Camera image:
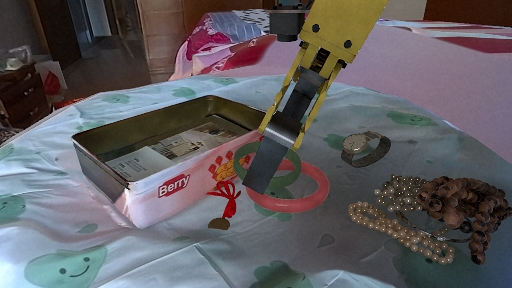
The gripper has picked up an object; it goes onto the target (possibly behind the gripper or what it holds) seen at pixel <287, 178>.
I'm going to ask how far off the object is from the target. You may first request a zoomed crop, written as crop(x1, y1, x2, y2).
crop(170, 58, 400, 288)
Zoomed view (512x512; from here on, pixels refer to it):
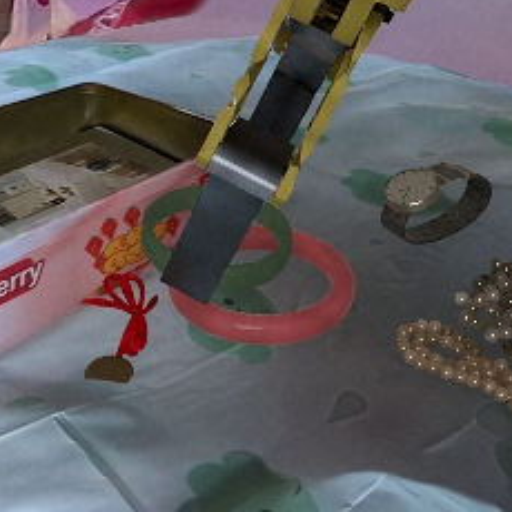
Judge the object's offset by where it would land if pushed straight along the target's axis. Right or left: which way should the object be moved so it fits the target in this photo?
right
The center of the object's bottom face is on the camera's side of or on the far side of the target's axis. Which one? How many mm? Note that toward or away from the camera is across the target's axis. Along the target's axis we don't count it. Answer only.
7 mm to the far side
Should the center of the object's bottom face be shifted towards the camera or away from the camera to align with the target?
Towards
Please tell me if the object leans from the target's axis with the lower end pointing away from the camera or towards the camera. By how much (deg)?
4° away
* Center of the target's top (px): [260, 267]
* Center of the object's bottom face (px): [214, 245]
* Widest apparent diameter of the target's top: 180 px
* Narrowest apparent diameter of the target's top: 99 px
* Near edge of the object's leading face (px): [211, 292]
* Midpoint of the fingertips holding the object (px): [209, 243]
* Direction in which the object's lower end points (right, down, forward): [-0.09, 0.85, 0.52]
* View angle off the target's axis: 57°
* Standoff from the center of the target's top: 7 mm
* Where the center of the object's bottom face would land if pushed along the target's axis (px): [214, 259]
